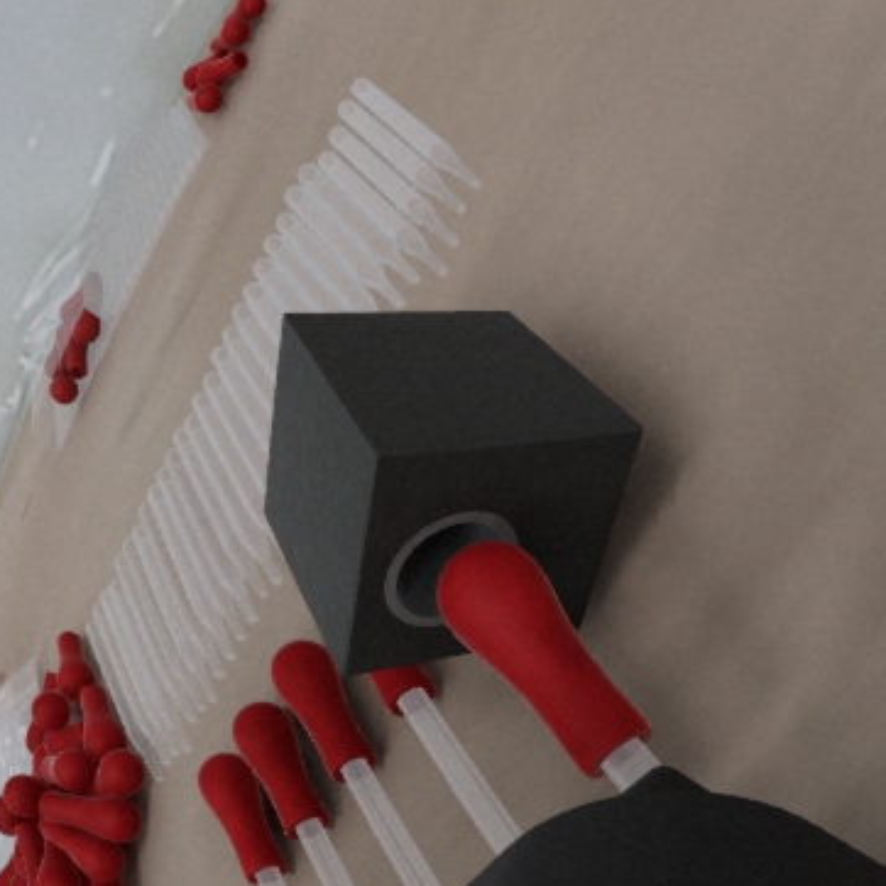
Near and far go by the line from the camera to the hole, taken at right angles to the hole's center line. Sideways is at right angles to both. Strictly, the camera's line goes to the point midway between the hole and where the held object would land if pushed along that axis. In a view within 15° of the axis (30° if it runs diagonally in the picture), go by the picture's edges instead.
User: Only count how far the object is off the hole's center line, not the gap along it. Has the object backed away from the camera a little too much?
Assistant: No
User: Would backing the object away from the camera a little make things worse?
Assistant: No
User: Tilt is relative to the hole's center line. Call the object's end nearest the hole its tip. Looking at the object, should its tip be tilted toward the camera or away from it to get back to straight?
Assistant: away
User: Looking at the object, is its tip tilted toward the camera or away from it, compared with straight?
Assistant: toward
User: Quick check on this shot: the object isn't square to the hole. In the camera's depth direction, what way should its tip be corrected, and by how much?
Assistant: Away from the camera, 11°
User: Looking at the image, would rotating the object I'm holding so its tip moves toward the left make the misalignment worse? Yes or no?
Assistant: Yes
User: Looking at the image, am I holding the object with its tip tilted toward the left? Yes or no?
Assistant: Yes
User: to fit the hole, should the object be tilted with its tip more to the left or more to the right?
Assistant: right
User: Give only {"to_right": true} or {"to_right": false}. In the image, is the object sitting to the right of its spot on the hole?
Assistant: {"to_right": true}
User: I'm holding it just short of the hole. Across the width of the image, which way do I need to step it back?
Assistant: To the left.
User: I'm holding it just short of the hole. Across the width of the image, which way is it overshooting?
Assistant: To the right.
